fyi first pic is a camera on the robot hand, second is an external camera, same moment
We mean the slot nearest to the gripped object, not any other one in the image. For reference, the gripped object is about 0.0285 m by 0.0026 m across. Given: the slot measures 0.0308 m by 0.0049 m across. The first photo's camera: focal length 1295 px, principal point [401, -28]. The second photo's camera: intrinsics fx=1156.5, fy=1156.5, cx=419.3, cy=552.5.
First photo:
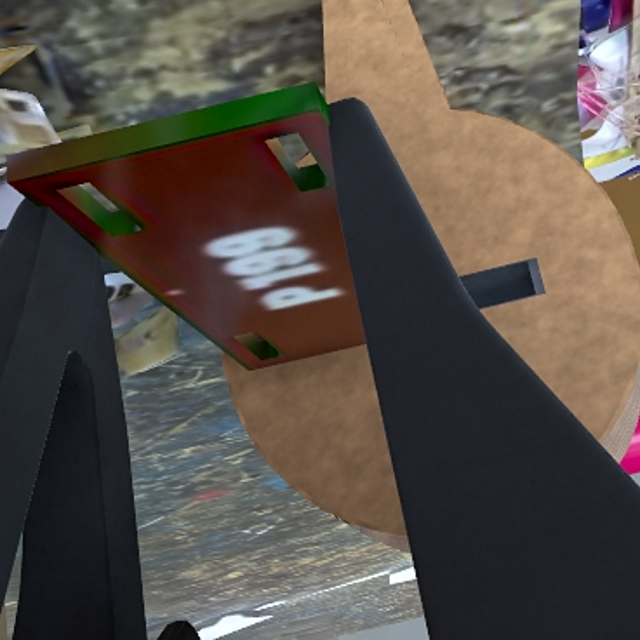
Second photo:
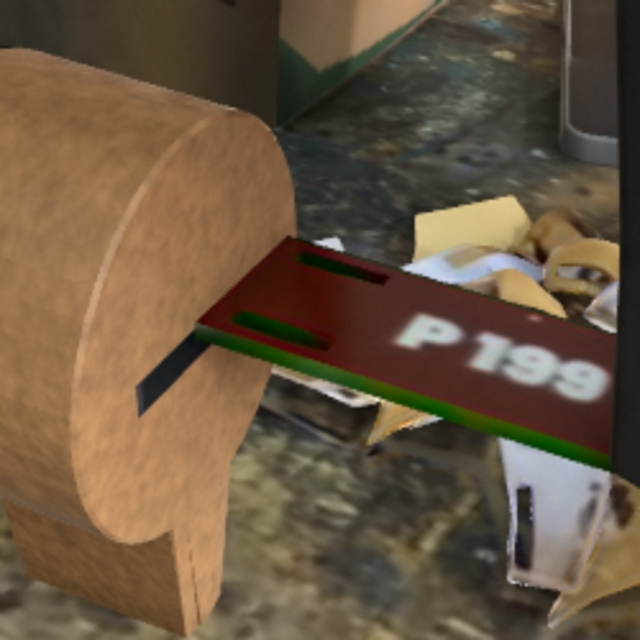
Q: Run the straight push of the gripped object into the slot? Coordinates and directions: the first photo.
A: Not yet. Move the gripped object 11.7 mm to the right and 4.6 mm toward the top of the picture. Then slide it straight in.
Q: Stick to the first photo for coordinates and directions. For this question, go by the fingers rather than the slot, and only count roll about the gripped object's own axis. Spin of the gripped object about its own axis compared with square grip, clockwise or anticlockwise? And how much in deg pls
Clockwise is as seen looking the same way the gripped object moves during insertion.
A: 2° clockwise
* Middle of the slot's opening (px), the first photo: [426, 303]
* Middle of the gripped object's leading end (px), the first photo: [344, 339]
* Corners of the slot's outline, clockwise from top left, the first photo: [318, 312], [527, 261], [535, 294], [324, 346]
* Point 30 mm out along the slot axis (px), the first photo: [389, 238]
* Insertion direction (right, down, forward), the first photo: [0.17, 0.48, 0.86]
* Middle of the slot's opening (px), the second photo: [201, 338]
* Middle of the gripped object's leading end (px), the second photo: [244, 284]
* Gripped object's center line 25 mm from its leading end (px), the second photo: [403, 333]
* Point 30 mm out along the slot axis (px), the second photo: [400, 405]
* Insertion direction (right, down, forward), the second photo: [-0.92, -0.33, 0.19]
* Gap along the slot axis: 0.1 mm
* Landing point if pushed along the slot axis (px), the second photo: [243, 283]
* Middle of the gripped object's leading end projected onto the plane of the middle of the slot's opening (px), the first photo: [345, 339]
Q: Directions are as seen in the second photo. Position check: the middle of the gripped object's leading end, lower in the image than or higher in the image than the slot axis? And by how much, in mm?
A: 9.2 mm higher
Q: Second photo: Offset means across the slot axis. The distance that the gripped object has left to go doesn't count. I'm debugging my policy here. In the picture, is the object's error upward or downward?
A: Upward
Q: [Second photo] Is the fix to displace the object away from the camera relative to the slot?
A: No
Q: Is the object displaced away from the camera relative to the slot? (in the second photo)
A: Yes
